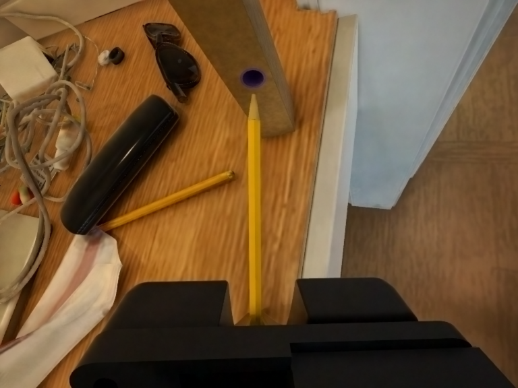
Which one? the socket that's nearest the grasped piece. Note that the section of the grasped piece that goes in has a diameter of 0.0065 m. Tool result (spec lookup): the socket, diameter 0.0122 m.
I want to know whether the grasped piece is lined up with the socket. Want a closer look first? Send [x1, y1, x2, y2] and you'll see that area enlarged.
[200, 40, 310, 150]
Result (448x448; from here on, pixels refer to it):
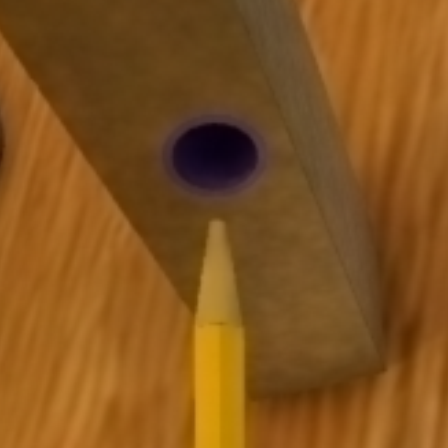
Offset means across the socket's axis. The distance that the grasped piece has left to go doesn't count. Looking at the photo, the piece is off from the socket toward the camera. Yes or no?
Yes
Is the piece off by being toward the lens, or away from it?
Toward the lens, 1.8 mm.
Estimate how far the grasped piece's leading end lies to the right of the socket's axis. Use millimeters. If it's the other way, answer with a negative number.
0.2
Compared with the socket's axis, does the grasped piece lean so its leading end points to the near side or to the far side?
near side
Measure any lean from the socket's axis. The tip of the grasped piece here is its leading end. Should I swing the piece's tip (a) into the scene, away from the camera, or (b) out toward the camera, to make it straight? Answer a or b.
a
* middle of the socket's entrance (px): (214, 158)
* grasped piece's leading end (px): (217, 222)
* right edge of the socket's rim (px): (258, 157)
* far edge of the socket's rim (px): (215, 190)
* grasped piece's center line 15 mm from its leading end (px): (218, 333)
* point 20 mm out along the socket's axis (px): (217, 274)
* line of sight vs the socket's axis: 45°
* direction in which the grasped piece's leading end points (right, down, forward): [-0.01, -1.00, -0.05]
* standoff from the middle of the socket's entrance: 12.9 mm
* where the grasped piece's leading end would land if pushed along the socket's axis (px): (216, 147)
